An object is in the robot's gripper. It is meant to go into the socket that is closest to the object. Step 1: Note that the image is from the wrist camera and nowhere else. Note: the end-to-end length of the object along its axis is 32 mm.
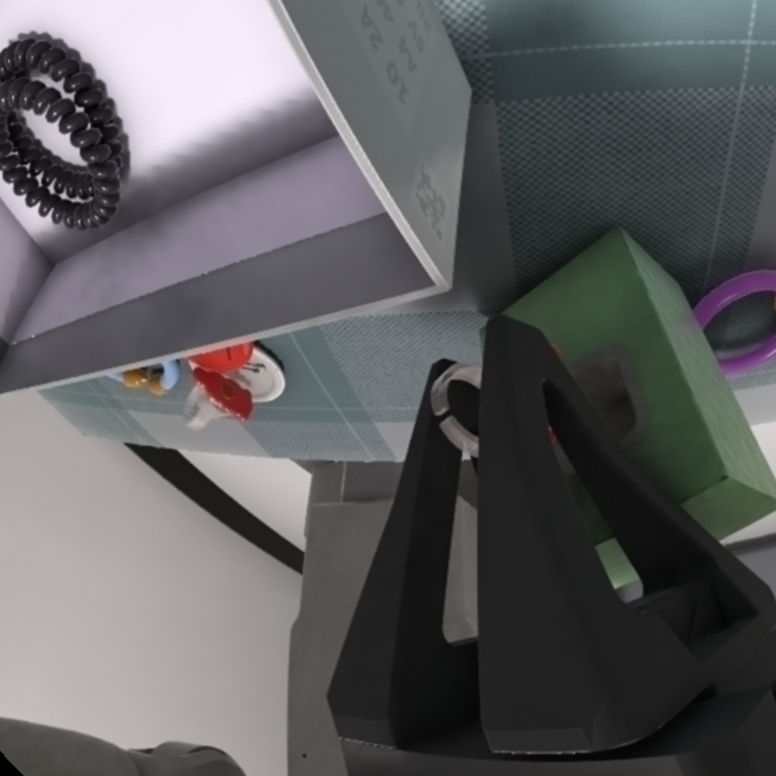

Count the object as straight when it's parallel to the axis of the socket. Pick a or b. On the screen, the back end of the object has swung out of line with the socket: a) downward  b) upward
a
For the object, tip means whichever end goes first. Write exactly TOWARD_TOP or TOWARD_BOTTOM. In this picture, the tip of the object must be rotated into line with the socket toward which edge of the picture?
TOWARD_BOTTOM
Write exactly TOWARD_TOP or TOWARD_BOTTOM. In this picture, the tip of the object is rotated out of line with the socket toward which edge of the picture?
TOWARD_TOP
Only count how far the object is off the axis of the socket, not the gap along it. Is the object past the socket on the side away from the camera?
Yes
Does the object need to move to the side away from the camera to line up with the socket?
No
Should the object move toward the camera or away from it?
toward
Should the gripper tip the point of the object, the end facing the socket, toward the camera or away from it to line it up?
Toward the camera
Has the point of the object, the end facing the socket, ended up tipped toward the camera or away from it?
Away from it
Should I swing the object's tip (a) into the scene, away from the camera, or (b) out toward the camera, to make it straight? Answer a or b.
b
